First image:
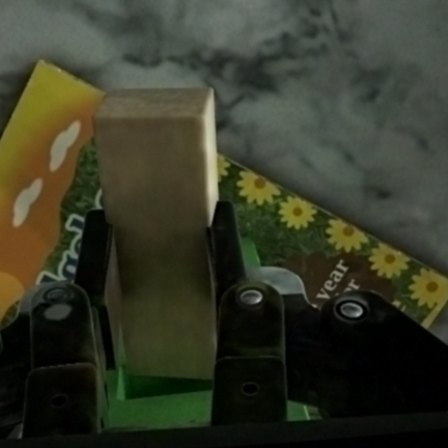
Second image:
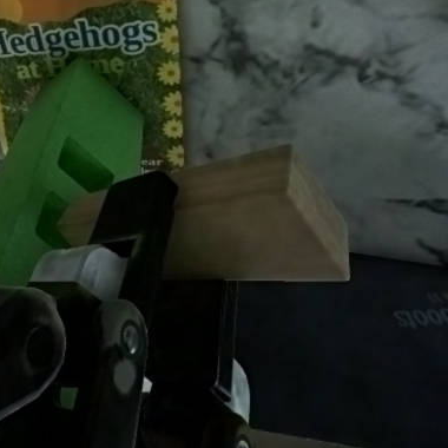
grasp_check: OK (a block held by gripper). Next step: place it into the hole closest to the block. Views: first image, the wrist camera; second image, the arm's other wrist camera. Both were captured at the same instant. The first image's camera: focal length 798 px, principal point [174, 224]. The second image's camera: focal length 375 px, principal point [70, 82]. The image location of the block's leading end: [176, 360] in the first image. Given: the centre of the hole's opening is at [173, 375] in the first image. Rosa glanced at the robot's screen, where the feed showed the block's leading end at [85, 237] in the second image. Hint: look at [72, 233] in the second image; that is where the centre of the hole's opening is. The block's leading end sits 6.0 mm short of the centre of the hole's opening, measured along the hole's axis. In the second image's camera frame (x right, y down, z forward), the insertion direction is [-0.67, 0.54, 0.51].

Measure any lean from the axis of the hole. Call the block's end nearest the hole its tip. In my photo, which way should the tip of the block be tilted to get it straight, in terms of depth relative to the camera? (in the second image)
Toward the camera
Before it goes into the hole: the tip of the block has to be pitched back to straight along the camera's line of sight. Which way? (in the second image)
Toward the lens
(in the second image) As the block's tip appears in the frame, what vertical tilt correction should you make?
Tip tilted down
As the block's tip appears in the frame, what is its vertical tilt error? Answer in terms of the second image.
Tip tilted up
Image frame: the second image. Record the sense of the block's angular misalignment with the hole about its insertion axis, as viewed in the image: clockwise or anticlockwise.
clockwise
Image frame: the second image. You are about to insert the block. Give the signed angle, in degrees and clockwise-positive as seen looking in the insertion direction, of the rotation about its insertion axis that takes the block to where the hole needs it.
-12°
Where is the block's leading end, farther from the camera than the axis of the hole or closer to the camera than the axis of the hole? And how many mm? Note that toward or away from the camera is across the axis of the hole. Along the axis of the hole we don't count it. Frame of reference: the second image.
Closer, 1 mm
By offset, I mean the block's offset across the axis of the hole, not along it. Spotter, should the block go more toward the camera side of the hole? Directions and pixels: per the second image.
No
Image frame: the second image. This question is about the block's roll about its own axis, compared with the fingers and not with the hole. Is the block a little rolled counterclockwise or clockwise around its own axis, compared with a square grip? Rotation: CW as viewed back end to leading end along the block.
Clockwise
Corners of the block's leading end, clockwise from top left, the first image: [137, 340], [226, 344], [219, 381], [126, 376]
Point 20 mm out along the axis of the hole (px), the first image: [164, 310]
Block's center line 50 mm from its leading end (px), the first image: [158, 201]
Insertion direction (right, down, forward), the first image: [0.13, 0.94, 0.31]
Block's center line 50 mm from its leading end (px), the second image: [209, 218]
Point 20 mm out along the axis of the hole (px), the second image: [112, 214]
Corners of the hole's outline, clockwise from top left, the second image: [48, 187], [105, 233], [98, 283], [33, 234]
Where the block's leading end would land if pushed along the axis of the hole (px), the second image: [74, 242]
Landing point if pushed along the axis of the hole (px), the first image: [179, 379]
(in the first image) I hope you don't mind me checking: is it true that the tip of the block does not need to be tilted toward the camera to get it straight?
No
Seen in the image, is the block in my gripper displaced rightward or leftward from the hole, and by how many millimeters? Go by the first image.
Rightward, 1 mm
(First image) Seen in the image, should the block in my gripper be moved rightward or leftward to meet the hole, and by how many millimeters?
Leftward, 1 mm
